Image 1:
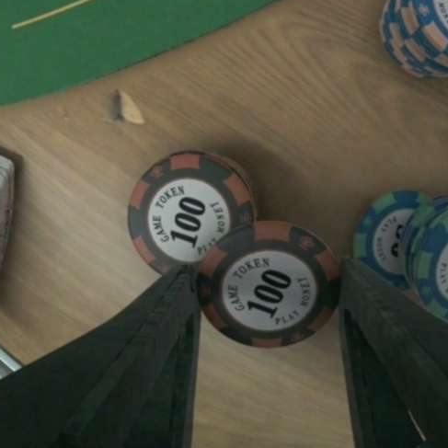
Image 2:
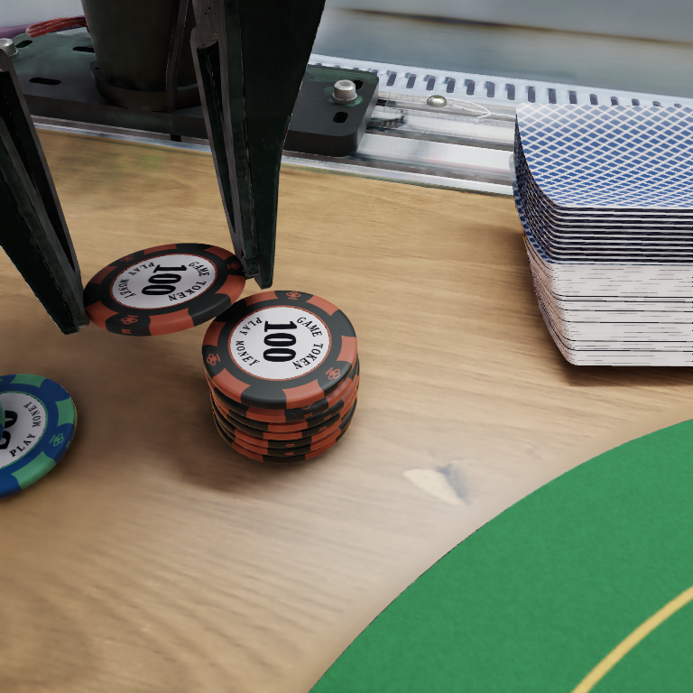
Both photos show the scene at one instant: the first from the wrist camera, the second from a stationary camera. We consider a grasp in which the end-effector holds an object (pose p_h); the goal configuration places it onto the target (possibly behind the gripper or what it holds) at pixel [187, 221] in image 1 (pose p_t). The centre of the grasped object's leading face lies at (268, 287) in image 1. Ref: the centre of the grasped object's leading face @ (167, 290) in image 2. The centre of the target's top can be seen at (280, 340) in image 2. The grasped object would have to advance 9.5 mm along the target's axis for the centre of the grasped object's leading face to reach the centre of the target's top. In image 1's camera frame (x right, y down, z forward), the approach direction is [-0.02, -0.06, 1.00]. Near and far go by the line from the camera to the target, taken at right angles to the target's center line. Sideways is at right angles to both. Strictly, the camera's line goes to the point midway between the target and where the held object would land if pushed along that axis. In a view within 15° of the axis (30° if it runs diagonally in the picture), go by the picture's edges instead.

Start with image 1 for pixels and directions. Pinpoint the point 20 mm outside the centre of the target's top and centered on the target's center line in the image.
(169, 234)
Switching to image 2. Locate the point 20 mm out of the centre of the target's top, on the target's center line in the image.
(275, 280)
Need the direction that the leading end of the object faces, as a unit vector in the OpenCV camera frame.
[0.05, 0.79, 0.61]
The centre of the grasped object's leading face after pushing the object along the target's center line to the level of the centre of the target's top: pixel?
(174, 317)
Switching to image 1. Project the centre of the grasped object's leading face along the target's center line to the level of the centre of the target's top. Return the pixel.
(268, 276)
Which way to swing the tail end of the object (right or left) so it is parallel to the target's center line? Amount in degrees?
left, 5.2 deg
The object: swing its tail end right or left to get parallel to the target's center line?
left
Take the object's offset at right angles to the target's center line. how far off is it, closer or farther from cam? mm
farther, 5.3 mm
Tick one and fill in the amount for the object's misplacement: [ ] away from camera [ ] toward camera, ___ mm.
Away from camera, 5.3 mm
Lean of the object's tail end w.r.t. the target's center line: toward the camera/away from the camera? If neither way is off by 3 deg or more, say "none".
away
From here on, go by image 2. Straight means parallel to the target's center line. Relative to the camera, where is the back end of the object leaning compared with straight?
Away from the camera
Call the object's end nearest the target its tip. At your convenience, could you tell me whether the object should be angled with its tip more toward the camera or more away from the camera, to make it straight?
Away
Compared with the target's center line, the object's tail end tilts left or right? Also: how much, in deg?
left, 2.0 deg
